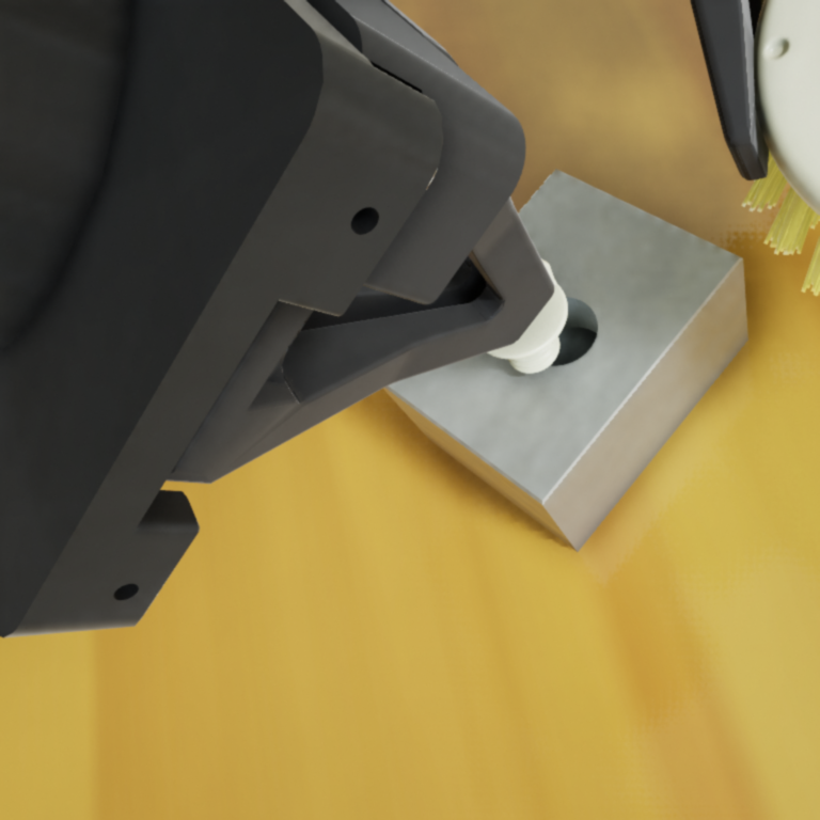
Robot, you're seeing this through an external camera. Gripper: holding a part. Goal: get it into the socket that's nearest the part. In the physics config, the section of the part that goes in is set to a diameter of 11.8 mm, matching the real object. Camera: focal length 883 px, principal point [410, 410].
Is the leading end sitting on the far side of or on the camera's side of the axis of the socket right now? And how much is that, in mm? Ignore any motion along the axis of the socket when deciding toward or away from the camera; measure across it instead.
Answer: Camera's side, 4 mm
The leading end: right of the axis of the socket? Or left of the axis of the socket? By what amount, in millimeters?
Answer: Left, 7 mm
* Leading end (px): [534, 351]
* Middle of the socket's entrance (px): [558, 330]
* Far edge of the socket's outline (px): [544, 301]
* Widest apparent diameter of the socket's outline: 79 px
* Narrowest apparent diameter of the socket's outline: 66 px
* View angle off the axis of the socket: 31 degrees
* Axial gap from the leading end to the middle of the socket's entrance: 4 mm
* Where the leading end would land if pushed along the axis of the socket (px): [538, 359]
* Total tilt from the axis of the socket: 3 degrees
